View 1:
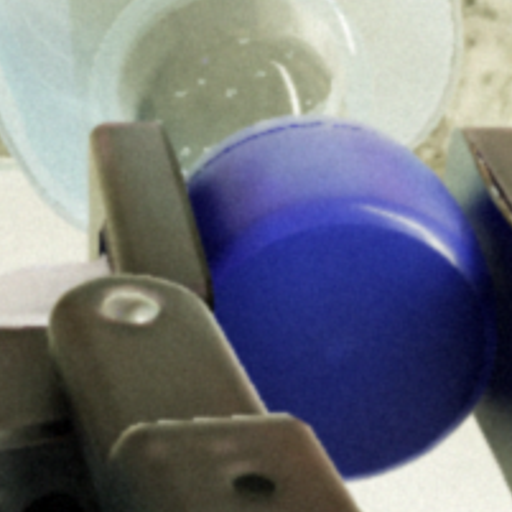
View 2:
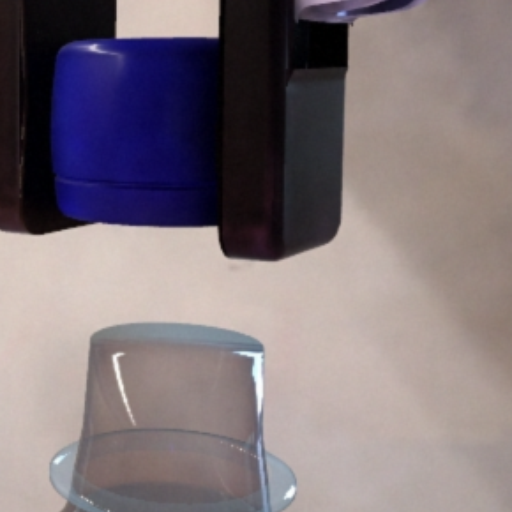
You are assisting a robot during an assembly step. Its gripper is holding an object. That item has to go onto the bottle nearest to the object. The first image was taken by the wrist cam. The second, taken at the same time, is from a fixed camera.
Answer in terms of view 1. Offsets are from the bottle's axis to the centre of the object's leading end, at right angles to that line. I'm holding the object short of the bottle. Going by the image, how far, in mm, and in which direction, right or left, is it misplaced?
2.4 mm, right

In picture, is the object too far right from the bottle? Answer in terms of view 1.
Yes

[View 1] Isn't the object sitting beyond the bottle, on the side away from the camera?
Yes

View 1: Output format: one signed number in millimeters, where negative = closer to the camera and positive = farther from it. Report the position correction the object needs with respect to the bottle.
-2.3

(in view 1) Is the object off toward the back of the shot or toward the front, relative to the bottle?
Toward the back
